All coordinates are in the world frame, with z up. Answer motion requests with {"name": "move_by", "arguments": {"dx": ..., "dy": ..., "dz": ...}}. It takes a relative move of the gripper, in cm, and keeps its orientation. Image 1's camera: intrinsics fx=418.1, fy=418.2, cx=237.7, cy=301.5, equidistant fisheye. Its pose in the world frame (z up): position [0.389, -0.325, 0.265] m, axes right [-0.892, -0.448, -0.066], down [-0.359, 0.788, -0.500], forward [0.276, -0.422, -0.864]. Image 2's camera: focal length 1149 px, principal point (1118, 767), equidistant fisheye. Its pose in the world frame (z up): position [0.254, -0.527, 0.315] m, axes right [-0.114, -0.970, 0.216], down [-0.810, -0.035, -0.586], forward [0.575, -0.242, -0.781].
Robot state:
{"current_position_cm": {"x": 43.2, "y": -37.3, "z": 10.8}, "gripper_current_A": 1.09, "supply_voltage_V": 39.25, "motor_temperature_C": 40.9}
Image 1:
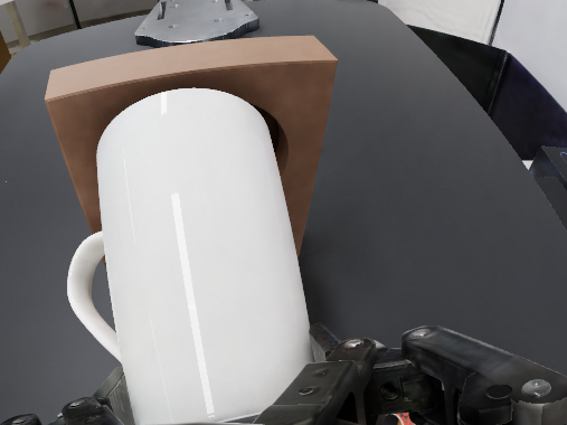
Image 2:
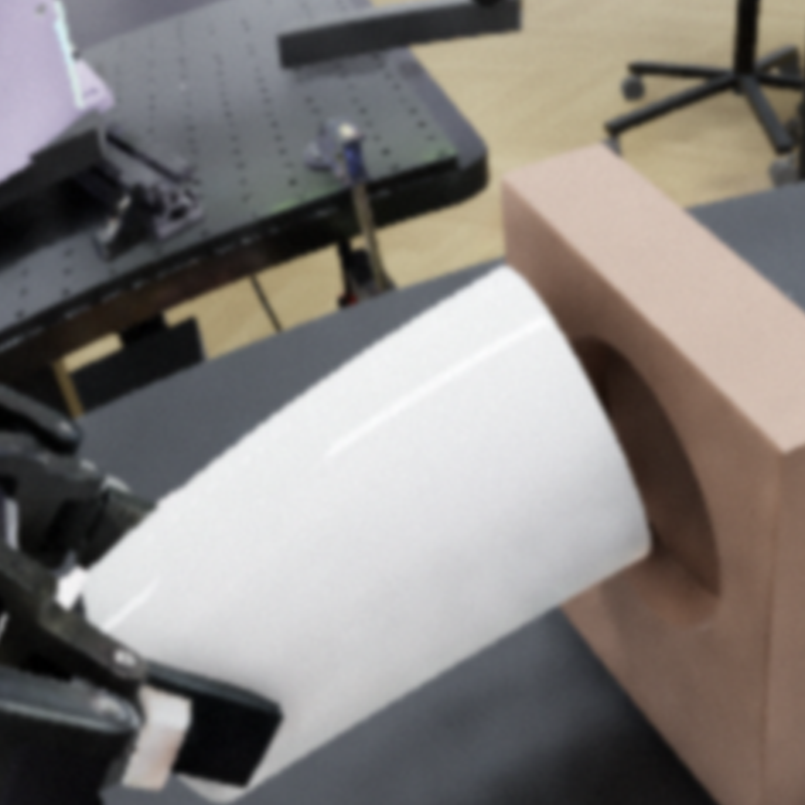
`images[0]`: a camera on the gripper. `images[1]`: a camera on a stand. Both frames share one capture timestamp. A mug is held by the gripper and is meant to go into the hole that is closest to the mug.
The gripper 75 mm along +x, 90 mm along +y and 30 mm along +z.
{"name": "move_by", "arguments": {"dx": 7.5, "dy": 9.0, "dz": 3.0}}
